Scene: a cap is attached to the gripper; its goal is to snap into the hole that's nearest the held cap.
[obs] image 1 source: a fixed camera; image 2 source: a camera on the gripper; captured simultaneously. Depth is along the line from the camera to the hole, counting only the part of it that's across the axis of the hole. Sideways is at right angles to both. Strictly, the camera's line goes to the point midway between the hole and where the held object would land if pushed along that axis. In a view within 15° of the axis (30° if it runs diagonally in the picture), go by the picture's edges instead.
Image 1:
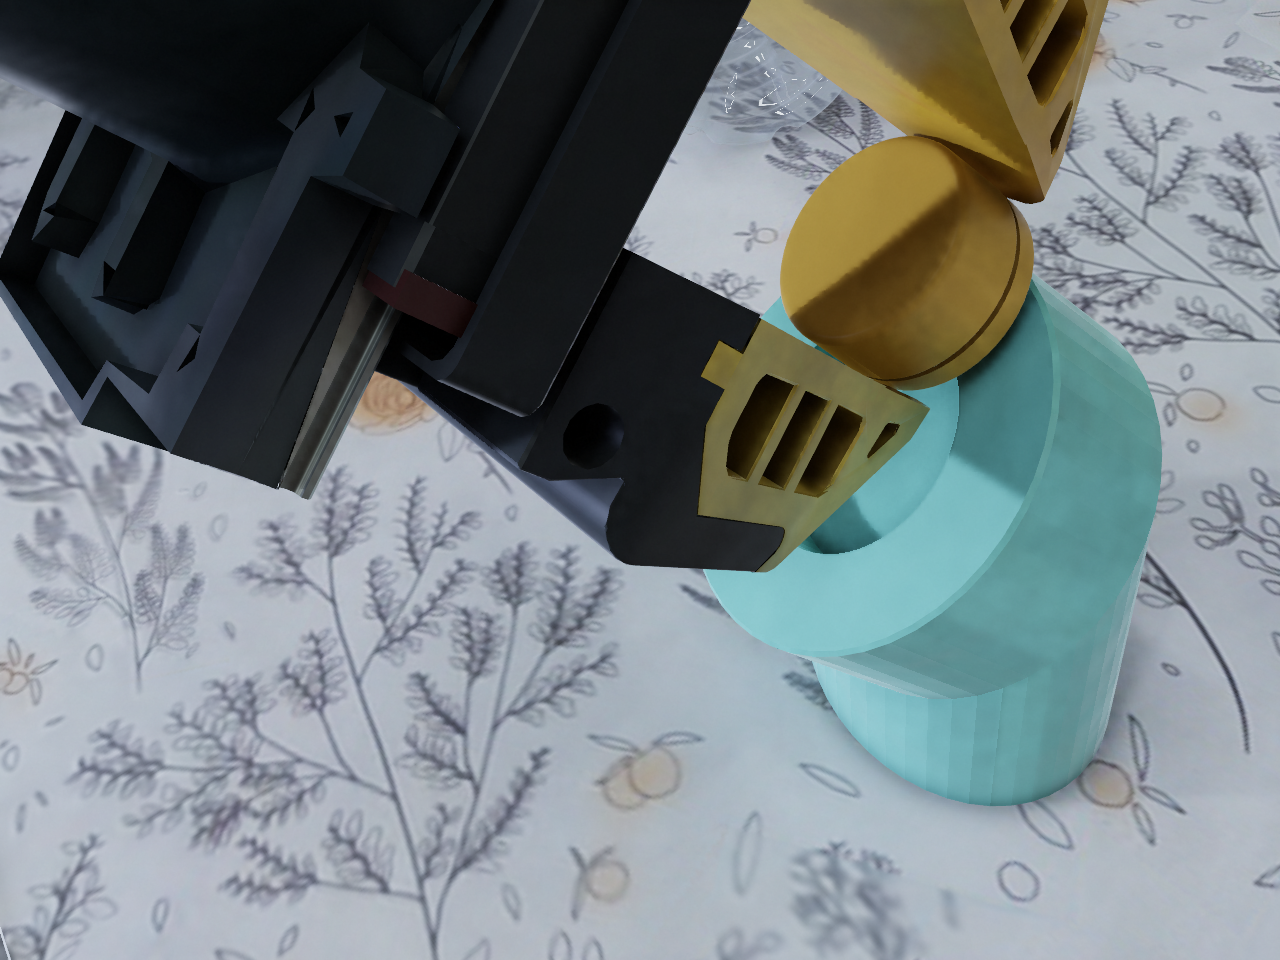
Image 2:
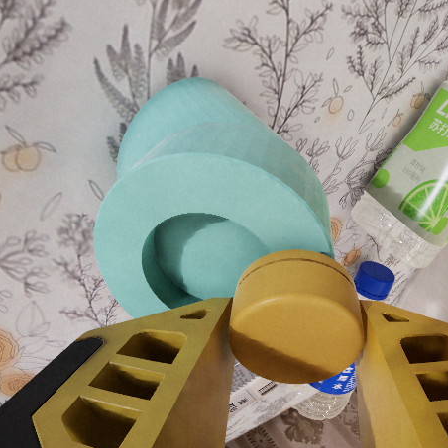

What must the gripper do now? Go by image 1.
Move the cap 22.6 mm toward the bottom of the picture. Then push it straight in.
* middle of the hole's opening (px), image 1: (851, 433)
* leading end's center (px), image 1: (936, 290)
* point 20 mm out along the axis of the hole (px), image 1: (756, 381)
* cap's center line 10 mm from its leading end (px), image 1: (892, 257)
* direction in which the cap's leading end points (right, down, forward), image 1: [0.71, 0.33, 0.62]
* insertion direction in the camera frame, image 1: [0.72, 0.32, 0.61]
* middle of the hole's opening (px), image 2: (207, 274)
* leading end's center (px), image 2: (296, 298)
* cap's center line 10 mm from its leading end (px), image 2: (296, 326)
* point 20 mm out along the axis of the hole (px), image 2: (188, 330)
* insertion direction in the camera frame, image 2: [-0.02, -0.39, 0.92]
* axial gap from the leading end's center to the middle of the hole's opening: 3.1 mm
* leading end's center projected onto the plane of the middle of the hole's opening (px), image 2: (296, 290)
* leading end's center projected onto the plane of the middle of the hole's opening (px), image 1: (949, 299)
